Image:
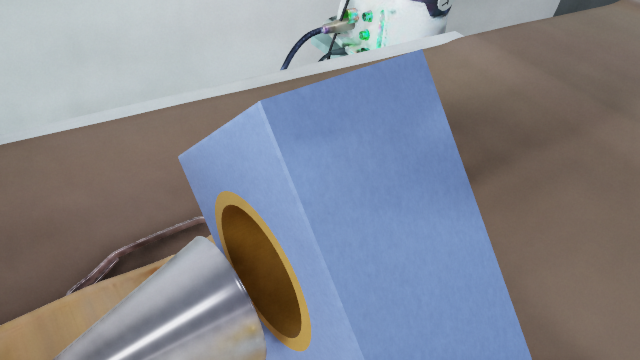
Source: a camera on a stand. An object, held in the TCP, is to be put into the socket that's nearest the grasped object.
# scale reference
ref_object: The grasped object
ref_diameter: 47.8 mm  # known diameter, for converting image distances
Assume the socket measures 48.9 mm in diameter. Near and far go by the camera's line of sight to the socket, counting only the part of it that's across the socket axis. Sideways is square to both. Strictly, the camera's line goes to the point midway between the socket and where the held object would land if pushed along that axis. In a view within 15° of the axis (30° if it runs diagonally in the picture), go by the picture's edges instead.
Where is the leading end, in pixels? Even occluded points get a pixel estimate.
(227, 299)
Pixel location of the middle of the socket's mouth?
(257, 271)
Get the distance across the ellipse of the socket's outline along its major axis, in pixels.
148 px
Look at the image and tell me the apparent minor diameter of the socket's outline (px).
46 px
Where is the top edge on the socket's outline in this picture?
(224, 208)
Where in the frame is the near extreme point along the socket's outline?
(280, 257)
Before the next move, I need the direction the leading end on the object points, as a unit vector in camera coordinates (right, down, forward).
[0.77, -0.36, 0.53]
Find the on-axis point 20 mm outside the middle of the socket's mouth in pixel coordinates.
(202, 302)
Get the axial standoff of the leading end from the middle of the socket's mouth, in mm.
10.6 mm
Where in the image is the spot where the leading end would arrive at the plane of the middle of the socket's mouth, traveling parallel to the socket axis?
(254, 283)
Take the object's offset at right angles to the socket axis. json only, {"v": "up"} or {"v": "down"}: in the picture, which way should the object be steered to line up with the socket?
{"v": "up"}
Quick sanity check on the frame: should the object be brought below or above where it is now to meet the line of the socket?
Above
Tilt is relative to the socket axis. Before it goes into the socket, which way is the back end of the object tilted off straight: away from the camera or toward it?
The back end is tilted 2° toward the camera.
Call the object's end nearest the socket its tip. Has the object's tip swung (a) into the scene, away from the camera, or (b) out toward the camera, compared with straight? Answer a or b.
a
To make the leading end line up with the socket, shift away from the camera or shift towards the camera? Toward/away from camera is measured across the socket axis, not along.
Towards
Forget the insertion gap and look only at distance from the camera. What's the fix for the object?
Move it toward the camera.
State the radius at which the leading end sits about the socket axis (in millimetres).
10.6 mm
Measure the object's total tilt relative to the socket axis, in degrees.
2°
